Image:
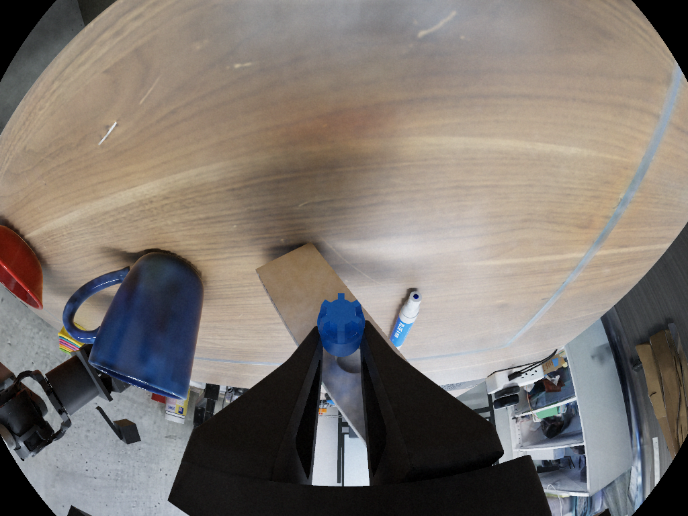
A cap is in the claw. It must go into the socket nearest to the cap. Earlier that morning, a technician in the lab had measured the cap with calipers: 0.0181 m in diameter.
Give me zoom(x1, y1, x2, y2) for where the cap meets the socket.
zoom(290, 280, 400, 390)
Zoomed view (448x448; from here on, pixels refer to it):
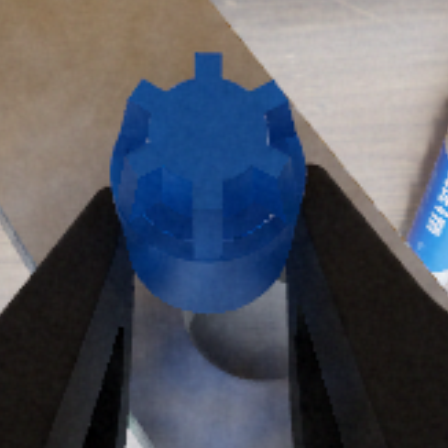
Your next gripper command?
Swing the cap's back end 2.7 deg to the far side, pivoting on its leading end. Shift the cap 6.3 mm right and 1.4 mm to the near side. Then slide it straight in.
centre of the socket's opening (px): (261, 305)
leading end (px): (208, 236)
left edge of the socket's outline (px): (182, 303)
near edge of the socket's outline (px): (260, 381)
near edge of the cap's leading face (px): (205, 314)
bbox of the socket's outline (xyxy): [183, 234, 340, 380]
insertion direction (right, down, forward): [0.01, 0.63, 0.78]
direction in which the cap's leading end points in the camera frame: [-0.01, 0.59, 0.81]
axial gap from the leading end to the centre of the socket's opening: 19.8 mm
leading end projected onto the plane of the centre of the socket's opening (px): (210, 293)
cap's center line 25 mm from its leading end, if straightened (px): (204, 132)
